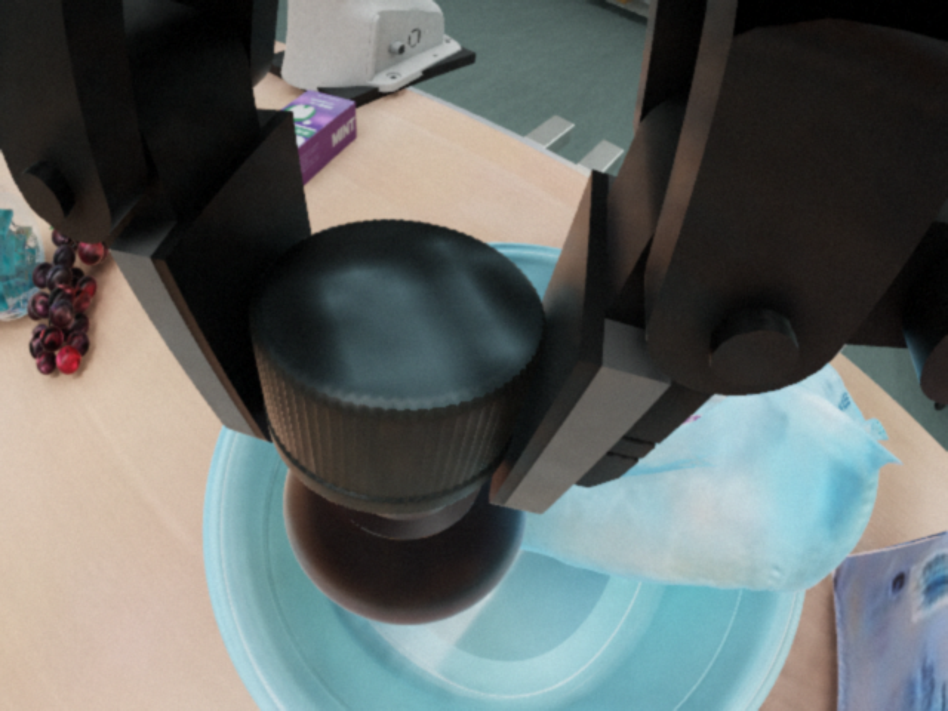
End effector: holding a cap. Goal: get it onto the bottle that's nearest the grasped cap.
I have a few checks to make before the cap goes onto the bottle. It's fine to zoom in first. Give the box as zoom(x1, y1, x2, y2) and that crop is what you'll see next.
zoom(130, 171, 670, 711)
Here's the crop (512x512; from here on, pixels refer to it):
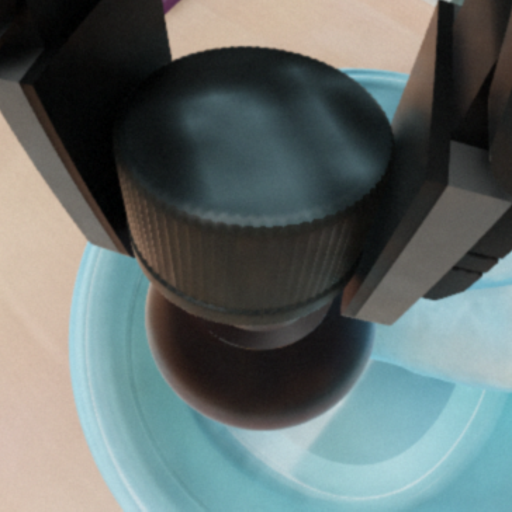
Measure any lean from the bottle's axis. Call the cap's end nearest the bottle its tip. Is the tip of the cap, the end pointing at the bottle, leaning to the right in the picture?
No
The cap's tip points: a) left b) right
a
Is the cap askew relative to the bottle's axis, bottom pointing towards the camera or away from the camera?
Towards
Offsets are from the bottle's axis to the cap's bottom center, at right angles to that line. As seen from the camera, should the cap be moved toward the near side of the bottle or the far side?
far
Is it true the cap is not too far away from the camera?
Yes
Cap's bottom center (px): (248, 219)
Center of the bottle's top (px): (259, 272)
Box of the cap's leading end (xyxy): [131, 140, 363, 327]
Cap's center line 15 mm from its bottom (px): (255, 131)
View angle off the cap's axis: 38.8°
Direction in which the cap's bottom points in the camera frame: [-0.17, 0.70, 0.70]
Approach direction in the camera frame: [-0.13, 0.51, 0.85]
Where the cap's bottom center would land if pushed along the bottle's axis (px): (252, 295)
